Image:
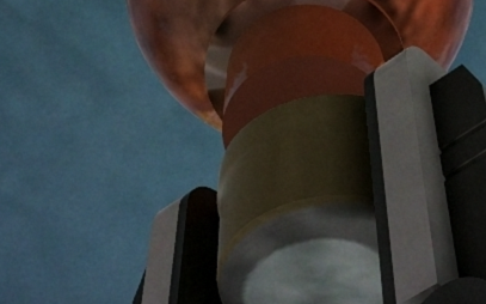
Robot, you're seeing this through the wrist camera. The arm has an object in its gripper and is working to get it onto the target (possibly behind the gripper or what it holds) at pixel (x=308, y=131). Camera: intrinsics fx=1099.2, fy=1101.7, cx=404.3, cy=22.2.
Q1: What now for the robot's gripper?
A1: Swing the object's rear end 12 deg toward the viewer, pivoting on its leading end. Shift the object 3.3 mm to the left and 1.7 mm away from the viewer. Then push it straight on.
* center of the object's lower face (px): (335, 179)
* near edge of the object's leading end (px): (330, 92)
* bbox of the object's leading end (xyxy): [219, 93, 451, 254]
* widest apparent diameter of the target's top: 172 px
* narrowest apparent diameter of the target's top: 146 px
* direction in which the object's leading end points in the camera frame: [-0.07, -0.62, 0.78]
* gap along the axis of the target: 15.1 mm
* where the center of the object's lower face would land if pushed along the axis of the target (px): (331, 119)
